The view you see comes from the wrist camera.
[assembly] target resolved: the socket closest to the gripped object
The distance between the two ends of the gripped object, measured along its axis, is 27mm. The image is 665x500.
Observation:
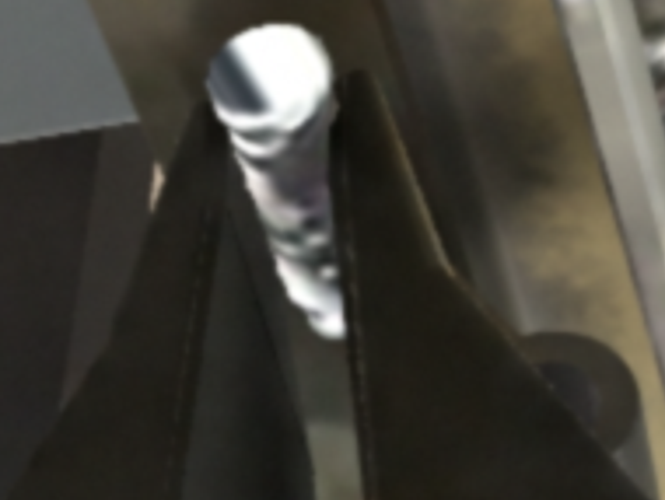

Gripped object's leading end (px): [347, 310]
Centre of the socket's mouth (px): [545, 405]
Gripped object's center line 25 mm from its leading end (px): [272, 84]
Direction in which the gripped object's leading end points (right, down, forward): [0.19, 0.74, 0.65]
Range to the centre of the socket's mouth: 17.3 cm
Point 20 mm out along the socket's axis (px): [505, 237]
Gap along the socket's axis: 10.7 mm
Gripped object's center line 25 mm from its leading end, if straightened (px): [275, 82]
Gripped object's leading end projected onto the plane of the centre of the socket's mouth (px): [374, 394]

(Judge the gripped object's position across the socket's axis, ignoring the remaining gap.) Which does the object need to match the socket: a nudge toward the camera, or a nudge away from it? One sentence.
It needs a nudge toward the camera.

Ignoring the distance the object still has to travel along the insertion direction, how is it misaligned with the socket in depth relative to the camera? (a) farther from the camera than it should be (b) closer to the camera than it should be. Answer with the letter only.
a

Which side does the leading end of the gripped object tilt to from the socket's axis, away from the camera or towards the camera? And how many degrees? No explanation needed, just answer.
Away, 0.4°
